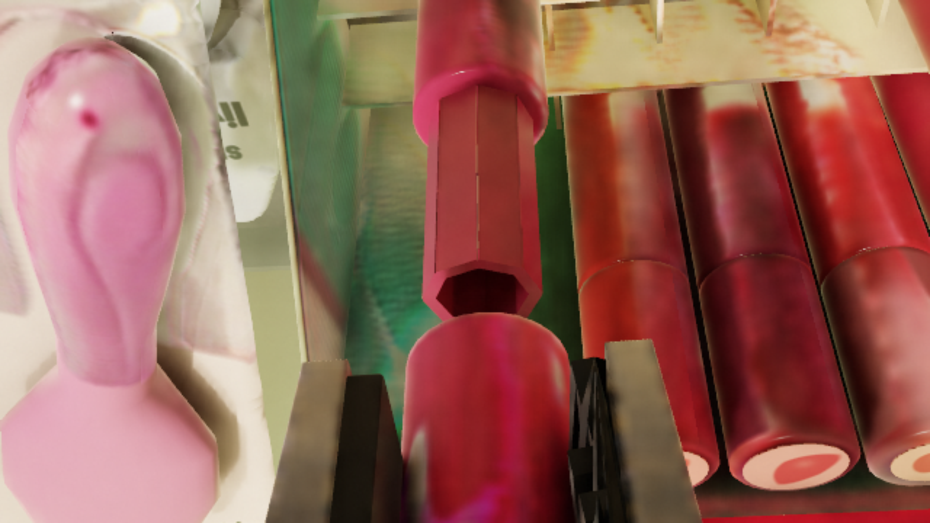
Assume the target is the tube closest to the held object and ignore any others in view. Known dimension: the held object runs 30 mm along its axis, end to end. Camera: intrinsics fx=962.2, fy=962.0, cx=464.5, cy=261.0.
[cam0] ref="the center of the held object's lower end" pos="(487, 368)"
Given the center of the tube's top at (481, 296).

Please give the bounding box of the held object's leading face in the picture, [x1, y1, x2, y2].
[406, 309, 568, 420]
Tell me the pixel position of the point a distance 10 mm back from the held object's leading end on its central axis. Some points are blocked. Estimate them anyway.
(489, 444)
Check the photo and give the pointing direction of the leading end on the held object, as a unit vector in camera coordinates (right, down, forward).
[0.00, -0.65, 0.76]
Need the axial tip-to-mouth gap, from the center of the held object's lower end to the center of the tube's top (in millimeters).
7.7
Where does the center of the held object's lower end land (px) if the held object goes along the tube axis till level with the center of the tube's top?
(486, 307)
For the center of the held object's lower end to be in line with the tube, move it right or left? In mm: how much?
0.5 mm left
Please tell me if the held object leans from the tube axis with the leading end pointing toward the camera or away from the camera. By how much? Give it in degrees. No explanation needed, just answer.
12 degrees away
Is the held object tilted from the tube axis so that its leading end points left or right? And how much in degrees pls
1 degree left
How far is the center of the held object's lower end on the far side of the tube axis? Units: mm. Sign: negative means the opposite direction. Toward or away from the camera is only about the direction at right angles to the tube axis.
2.1
